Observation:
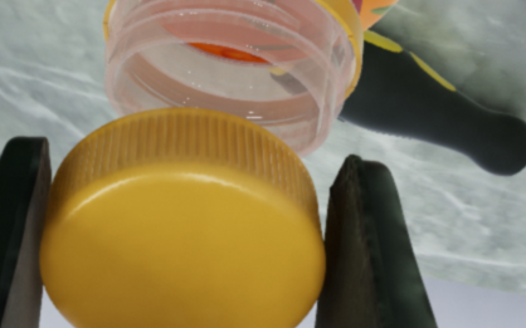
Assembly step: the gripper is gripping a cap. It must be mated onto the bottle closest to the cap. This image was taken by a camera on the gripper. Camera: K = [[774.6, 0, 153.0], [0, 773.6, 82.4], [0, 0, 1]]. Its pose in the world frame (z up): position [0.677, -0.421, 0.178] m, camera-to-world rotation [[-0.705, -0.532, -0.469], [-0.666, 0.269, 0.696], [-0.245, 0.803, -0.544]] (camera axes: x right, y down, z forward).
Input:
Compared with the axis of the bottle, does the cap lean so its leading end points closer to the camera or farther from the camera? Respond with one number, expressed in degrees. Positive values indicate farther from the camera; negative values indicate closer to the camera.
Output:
23

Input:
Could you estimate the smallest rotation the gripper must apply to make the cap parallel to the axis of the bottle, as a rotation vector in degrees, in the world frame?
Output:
[-24, -7, 0]

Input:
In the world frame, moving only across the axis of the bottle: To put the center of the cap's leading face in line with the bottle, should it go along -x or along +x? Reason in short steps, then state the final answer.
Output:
Move right ≈ 0.8 mm, along [-0.77, -0.64, 0.00]
Move farther from the camera ≈ -10.8 mm, along [-0.64, 0.77, 0.00]
x: 0.8 × -0.77 + -10.8 × -0.64 = 6.3 mm
So: +x

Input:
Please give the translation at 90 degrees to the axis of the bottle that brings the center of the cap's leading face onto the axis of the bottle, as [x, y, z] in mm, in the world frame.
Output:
[6.2, -8.9, 0.0]

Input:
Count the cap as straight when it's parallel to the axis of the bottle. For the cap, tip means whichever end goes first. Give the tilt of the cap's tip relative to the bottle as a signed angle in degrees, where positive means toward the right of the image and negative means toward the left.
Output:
-9°

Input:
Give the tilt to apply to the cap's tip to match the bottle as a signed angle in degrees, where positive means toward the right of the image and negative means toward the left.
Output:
+9°

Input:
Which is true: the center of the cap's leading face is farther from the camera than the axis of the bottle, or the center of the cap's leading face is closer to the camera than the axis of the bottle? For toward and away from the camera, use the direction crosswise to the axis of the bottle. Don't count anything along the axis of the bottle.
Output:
Farther

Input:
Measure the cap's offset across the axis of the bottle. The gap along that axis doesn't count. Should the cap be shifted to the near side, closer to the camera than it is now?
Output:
Yes

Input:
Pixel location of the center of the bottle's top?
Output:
[214, 109]

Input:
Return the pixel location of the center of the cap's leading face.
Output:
[182, 214]

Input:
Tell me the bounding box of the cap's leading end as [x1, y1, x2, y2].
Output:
[49, 106, 316, 304]

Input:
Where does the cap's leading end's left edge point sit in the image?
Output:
[49, 195]

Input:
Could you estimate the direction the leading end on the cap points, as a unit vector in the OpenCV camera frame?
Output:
[0.04, -0.56, 0.83]

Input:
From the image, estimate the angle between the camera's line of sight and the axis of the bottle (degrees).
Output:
58°

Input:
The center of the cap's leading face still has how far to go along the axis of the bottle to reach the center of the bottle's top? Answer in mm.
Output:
12.8 mm

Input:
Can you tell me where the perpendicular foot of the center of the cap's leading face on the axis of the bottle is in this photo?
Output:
[195, 185]

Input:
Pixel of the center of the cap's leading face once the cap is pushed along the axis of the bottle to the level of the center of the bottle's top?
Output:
[200, 143]
